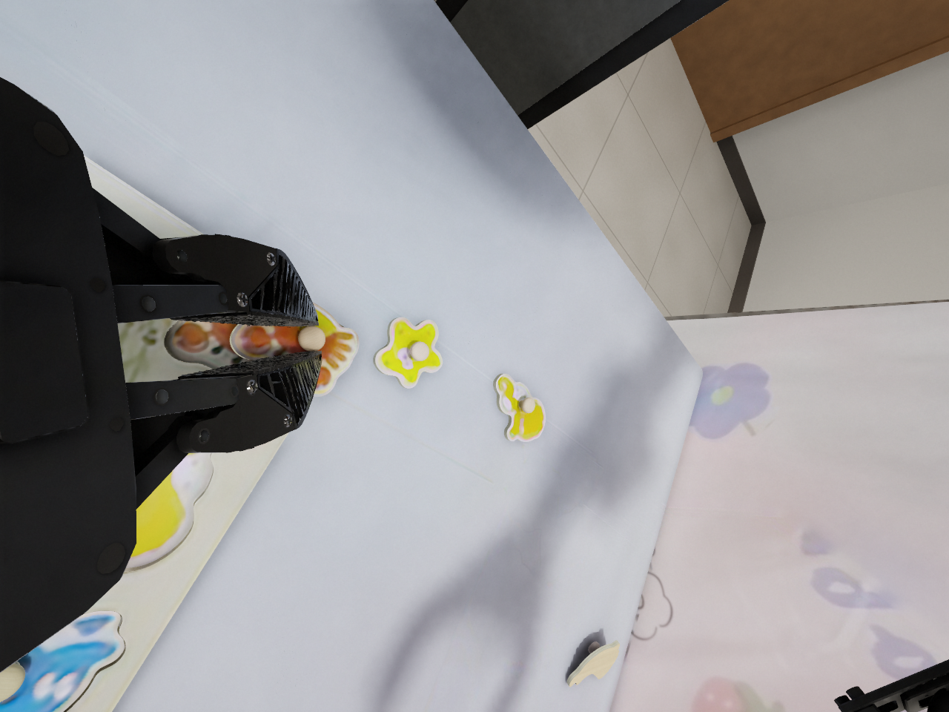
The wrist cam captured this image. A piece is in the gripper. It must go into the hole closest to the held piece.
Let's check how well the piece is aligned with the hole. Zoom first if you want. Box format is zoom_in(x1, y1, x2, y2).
zoom_in(40, 150, 460, 570)
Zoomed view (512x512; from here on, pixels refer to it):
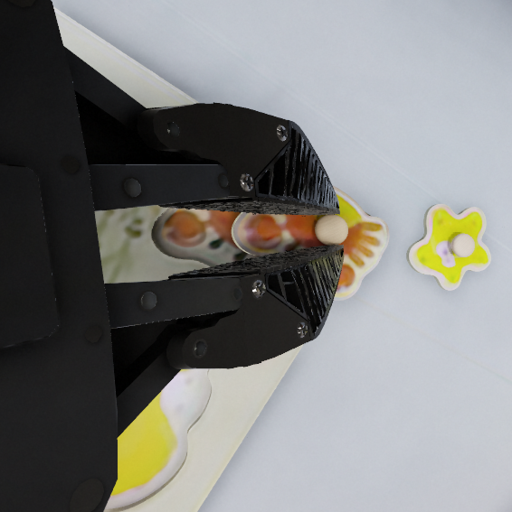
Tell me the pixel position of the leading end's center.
(316, 233)
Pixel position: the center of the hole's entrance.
(249, 234)
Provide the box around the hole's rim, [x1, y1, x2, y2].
[153, 159, 330, 302]
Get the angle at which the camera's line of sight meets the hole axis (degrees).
6°
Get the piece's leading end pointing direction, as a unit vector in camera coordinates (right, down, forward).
[-0.69, -0.02, 0.72]
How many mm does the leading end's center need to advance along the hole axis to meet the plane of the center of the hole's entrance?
Hard to tell when looking along the axis: roughly 8 to 32 mm. A look from the side would settle it.
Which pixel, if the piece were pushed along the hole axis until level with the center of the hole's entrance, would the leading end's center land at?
(310, 233)
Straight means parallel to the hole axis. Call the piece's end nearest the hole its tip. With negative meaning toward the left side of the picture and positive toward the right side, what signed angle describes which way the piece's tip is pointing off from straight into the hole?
-7°
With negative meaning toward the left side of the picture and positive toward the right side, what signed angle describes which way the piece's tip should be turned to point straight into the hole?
+7°
